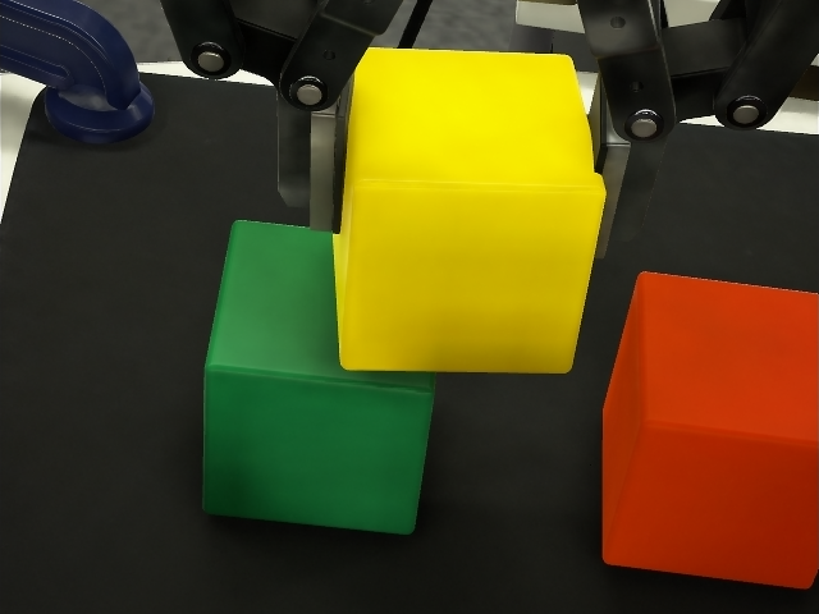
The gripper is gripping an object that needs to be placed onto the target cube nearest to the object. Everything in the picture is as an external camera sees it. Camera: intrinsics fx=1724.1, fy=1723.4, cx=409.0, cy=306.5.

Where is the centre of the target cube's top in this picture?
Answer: [329, 300]

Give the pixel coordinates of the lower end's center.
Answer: [446, 298]

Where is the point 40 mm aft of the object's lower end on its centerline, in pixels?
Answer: [465, 152]

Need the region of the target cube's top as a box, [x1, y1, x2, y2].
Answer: [202, 215, 444, 393]

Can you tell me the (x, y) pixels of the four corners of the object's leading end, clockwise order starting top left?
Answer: [331, 226], [542, 230], [571, 377], [340, 374]

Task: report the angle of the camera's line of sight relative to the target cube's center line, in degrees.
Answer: 46°

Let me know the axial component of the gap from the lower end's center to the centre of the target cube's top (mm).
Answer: 4.4 mm

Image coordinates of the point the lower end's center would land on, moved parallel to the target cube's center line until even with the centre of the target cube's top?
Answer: [444, 312]

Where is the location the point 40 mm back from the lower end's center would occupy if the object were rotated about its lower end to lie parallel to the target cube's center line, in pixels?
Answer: [468, 159]

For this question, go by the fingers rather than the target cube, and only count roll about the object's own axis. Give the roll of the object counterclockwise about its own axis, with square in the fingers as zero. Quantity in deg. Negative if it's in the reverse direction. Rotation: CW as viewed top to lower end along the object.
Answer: 7

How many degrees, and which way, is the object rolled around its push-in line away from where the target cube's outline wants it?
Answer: 7° counterclockwise.

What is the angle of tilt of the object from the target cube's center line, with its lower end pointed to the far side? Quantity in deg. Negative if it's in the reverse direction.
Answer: -3

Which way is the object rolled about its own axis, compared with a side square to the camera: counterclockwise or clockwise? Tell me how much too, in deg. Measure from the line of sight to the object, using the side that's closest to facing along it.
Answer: Counterclockwise, 10°

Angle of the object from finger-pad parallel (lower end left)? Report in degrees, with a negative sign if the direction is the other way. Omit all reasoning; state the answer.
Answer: 0
